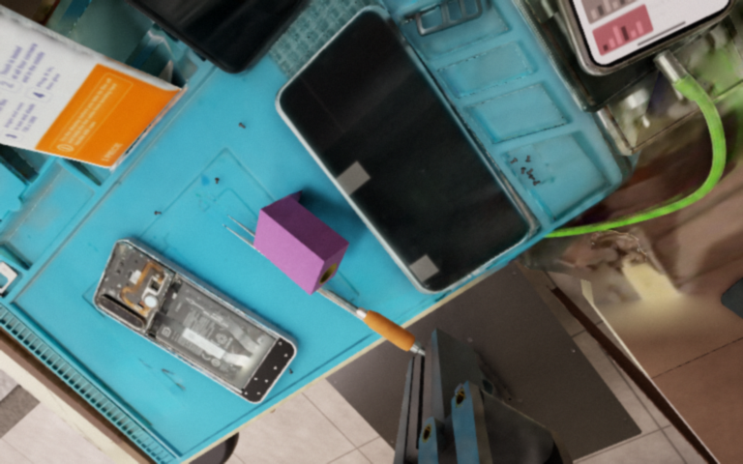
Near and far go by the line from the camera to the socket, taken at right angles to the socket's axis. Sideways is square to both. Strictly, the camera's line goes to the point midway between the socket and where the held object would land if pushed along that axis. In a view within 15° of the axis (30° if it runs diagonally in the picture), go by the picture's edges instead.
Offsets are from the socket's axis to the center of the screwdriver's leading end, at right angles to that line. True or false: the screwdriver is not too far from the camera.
True
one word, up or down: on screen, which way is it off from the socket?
down
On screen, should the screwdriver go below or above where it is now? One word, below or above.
above
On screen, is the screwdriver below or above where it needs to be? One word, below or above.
below
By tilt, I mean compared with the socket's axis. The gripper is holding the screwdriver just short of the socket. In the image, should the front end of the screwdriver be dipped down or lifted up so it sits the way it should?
up
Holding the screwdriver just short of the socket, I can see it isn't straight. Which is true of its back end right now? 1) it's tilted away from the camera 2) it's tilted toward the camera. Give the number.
1
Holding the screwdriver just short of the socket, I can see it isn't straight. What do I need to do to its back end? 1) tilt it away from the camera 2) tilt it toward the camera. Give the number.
2
